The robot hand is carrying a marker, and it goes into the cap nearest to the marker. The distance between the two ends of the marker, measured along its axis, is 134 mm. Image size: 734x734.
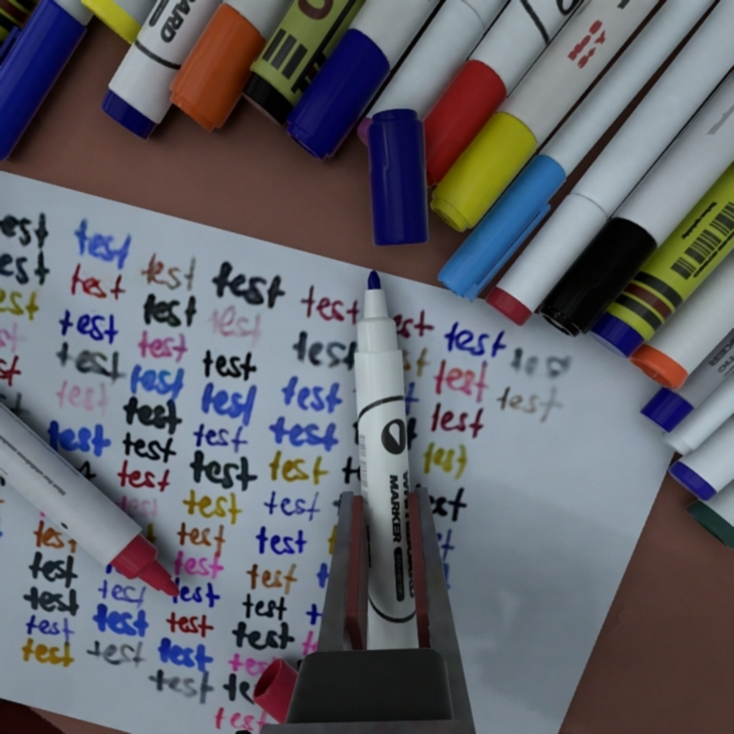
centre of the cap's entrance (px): (400, 243)
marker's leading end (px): (373, 269)
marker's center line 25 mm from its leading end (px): (377, 345)
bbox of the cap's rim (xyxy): [378, 242, 423, 245]
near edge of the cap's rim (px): (401, 244)
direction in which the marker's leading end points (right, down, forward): [-0.06, -1.00, -0.03]
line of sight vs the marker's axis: 80 degrees
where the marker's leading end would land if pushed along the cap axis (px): (371, 244)
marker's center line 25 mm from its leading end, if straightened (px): (378, 343)
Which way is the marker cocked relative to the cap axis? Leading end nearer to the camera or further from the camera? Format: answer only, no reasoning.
further
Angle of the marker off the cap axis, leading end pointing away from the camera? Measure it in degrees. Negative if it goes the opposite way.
14
